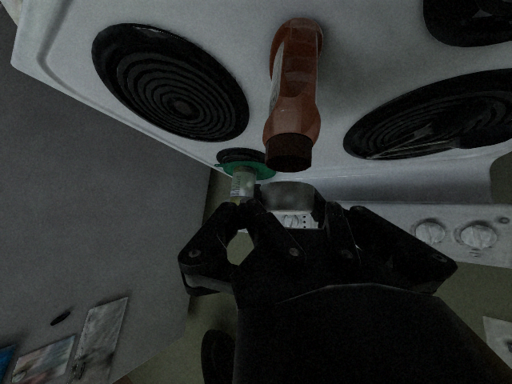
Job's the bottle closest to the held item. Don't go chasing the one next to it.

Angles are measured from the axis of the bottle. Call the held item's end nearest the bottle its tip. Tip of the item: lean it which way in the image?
Right

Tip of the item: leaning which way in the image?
Left

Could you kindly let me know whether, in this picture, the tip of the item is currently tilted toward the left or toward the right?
The tip is tilted toward the left.
